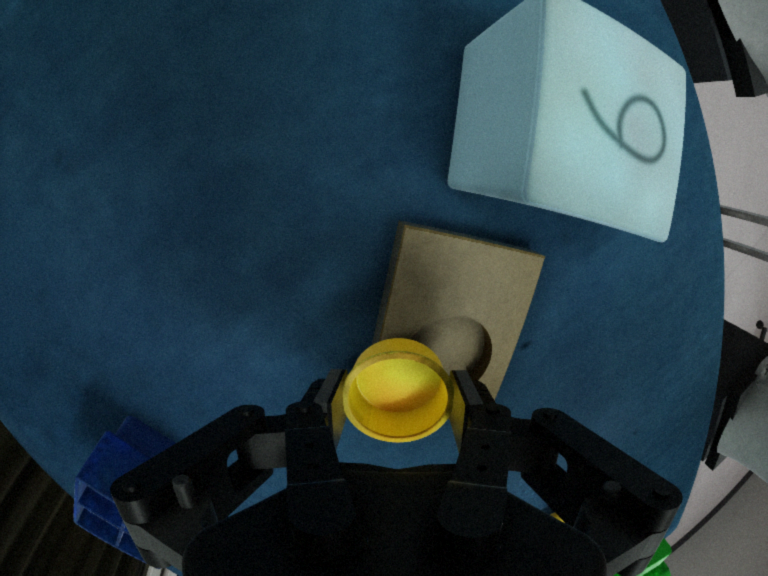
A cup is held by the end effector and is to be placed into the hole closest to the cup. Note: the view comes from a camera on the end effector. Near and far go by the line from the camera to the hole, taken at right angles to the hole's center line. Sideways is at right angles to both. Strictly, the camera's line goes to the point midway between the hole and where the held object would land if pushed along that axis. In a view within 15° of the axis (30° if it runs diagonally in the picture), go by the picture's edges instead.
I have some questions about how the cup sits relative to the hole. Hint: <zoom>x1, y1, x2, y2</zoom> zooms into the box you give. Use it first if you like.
<zoom>260, 206, 630, 576</zoom>
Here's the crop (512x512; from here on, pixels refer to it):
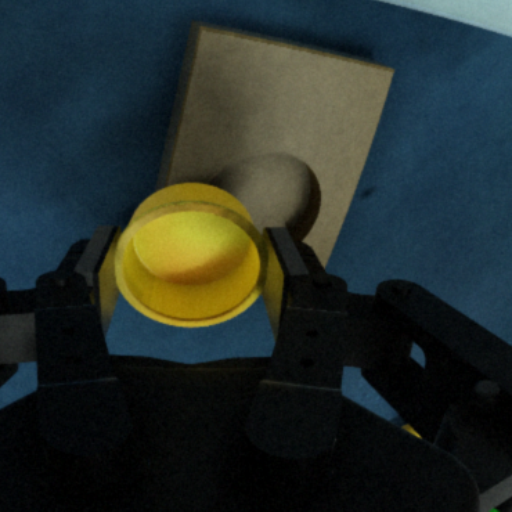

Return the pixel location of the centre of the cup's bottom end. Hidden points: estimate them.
(191, 237)

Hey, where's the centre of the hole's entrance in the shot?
(261, 211)

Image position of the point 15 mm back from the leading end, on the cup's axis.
(191, 263)

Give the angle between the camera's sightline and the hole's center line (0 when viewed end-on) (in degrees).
35°

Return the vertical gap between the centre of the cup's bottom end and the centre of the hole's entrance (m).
0.0086 m

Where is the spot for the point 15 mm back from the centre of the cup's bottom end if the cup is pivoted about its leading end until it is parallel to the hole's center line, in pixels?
(199, 263)

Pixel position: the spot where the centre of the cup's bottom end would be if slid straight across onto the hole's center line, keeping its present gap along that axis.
(268, 224)

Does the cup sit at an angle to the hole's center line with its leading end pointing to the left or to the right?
right

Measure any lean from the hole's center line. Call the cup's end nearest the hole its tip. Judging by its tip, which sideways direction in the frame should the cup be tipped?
Left

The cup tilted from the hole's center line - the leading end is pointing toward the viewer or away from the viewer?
away

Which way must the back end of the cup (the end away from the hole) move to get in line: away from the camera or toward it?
Away from the camera
